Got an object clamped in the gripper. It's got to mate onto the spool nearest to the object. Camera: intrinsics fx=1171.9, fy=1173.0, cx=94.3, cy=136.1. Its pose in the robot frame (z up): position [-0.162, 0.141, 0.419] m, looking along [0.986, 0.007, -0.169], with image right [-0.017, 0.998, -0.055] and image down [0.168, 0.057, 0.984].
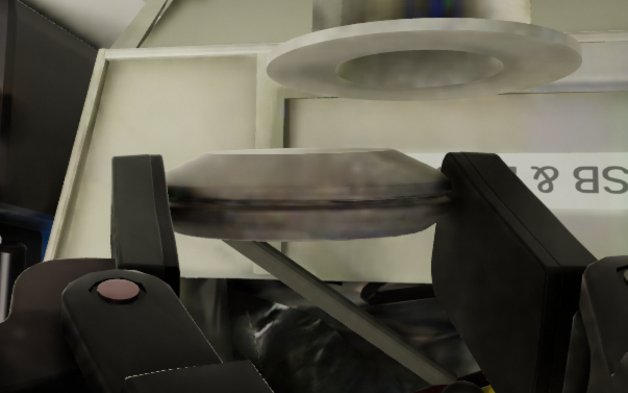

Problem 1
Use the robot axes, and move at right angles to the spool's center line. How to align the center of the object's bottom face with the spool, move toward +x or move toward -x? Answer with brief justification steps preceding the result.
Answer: Move to the right ≈ 16.5 mm, along [-0.23, 0.97, 0.00]
Move away from the viewer ≈ 1.0 mm, along [0.97, 0.23, 0.00]
x: 16.5 × -0.23 + 1.0 × 0.97 = -2.8 mm
Answer: -x
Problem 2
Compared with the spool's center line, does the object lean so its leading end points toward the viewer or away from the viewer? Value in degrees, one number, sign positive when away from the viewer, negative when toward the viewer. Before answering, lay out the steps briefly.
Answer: If it were straight, the object would be seen about 81° from end-on
It's seen about 92° from end-on
Its tail end leans 92 - 81 = 11° away from the viewer, so its leading end points toward the viewer
Answer: -11
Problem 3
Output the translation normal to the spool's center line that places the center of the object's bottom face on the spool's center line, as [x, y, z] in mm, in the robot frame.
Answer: [-2.8, 16.3, 0.0]
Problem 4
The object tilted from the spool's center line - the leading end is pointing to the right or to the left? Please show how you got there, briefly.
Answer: Leading end at (297, 150)
10 mm back along its center line: (299, 220)
If it were straight, that would be at (295, 220)
The difference has a component of 2.6 px to the right
At about 7.08 px/mm, that's 2.6 / 7.08 = 0.4 mm
Its tail end leans asin(0.4 / 10) = 2° that way, so its leading end points to the left
Answer: left
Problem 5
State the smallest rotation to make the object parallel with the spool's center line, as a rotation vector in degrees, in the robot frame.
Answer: [5, -11, 0]
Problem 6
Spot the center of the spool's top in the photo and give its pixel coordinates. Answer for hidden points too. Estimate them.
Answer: (417, 70)
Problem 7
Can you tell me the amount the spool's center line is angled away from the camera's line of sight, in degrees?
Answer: 77°
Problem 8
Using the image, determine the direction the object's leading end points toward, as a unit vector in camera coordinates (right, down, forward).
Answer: [-0.02, -1.00, -0.02]
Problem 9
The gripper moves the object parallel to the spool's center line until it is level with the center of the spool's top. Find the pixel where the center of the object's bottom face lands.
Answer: (299, 68)
